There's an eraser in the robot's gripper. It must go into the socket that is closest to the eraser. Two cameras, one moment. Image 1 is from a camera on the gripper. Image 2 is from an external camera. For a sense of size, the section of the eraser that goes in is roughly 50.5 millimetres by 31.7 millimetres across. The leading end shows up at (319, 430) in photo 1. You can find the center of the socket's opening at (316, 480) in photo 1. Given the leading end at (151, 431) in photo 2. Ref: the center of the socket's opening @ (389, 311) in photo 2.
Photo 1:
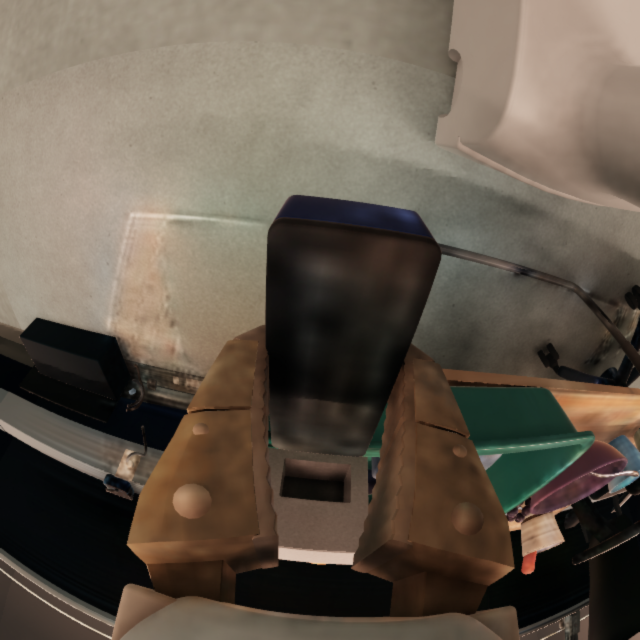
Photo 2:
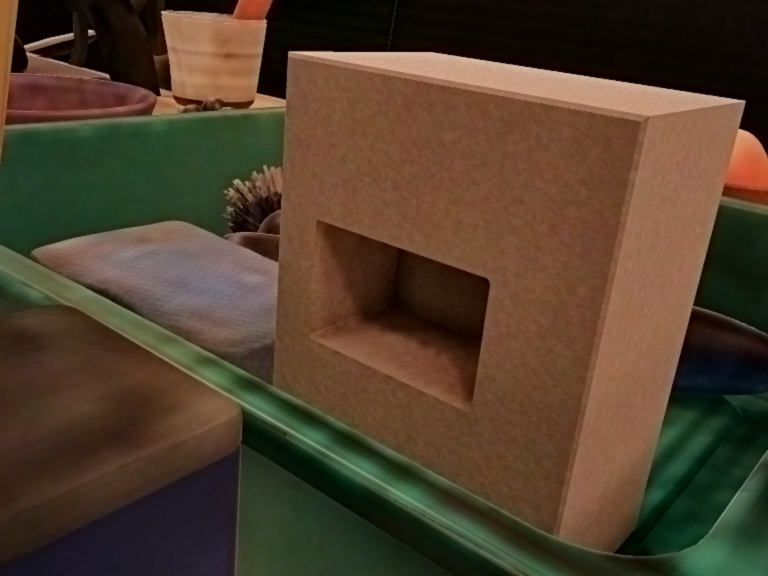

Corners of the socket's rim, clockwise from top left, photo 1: (284, 457), (351, 464), (350, 502), (278, 496)
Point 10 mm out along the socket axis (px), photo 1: (317, 475)
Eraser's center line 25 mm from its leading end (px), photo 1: (324, 404)
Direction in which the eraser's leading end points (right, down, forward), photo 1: [-0.10, 0.78, 0.61]
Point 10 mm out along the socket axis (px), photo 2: (361, 322)
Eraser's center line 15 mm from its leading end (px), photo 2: (67, 466)
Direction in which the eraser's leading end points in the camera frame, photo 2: [0.64, -0.22, 0.74]
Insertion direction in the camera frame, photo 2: [0.64, -0.22, 0.74]
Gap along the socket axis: 0.0682 m
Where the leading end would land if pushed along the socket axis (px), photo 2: (402, 325)
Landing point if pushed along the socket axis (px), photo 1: (311, 477)
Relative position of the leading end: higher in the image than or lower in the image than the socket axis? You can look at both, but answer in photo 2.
Lower
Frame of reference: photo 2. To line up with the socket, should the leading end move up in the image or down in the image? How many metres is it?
0.0041 m up
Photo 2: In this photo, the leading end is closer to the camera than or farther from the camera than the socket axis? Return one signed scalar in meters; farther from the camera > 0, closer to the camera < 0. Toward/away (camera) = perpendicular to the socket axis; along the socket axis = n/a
-0.0022
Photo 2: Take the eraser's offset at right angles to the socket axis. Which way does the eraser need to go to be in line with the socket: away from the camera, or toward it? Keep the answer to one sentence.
It needs to go away from the camera.
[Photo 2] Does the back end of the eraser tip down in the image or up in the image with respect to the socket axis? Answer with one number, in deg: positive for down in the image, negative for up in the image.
0
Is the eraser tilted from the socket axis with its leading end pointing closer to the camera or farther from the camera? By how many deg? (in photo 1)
0°
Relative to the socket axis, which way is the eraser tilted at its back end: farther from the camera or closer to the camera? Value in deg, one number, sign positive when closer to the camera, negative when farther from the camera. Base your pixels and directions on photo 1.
0
